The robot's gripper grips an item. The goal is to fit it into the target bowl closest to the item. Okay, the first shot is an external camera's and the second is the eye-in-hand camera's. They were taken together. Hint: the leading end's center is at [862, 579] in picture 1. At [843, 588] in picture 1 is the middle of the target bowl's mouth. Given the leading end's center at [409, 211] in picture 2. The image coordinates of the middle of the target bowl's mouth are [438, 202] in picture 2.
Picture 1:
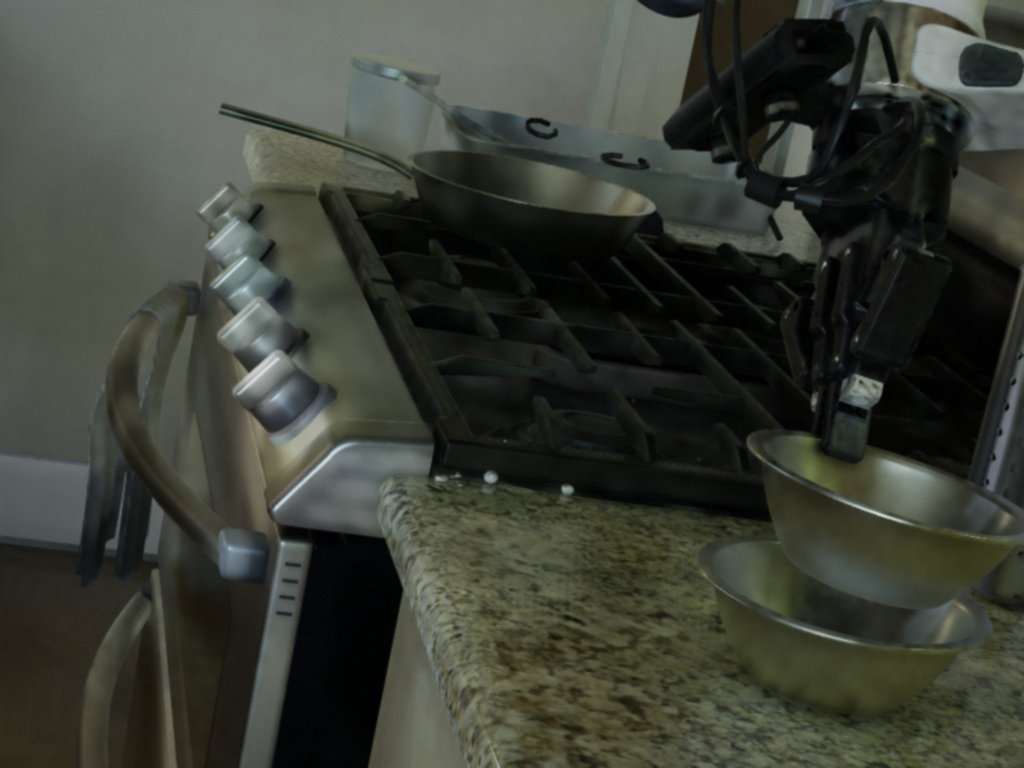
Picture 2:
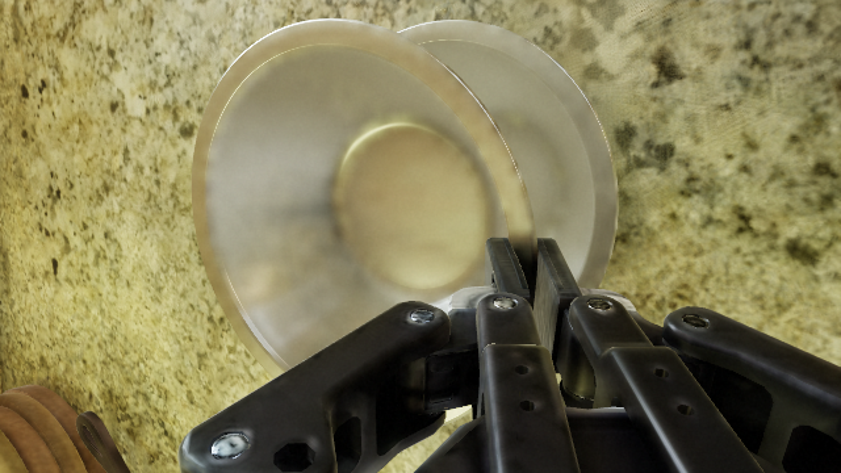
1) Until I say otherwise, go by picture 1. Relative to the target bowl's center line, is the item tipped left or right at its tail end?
Right

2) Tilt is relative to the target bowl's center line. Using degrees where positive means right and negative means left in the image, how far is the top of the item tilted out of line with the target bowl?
4°

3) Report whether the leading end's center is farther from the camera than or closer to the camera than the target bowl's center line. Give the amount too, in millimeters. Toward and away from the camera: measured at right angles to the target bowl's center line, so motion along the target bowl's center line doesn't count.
6 mm closer

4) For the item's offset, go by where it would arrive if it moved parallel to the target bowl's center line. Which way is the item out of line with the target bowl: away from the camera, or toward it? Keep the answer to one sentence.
It is out of line toward the camera.

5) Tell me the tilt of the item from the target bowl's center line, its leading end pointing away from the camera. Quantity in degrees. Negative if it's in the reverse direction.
-3

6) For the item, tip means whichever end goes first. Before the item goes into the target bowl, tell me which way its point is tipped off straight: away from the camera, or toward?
Toward
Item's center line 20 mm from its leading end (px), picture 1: [875, 539]
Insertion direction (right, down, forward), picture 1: [-0.19, 0.95, 0.24]
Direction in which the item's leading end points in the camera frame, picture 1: [-0.27, 0.94, 0.21]
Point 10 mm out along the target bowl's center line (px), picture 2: [426, 205]
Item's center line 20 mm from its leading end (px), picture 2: [381, 222]
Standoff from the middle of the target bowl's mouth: 8 mm
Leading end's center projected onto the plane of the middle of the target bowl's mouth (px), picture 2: [420, 208]
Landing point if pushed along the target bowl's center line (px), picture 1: [857, 596]
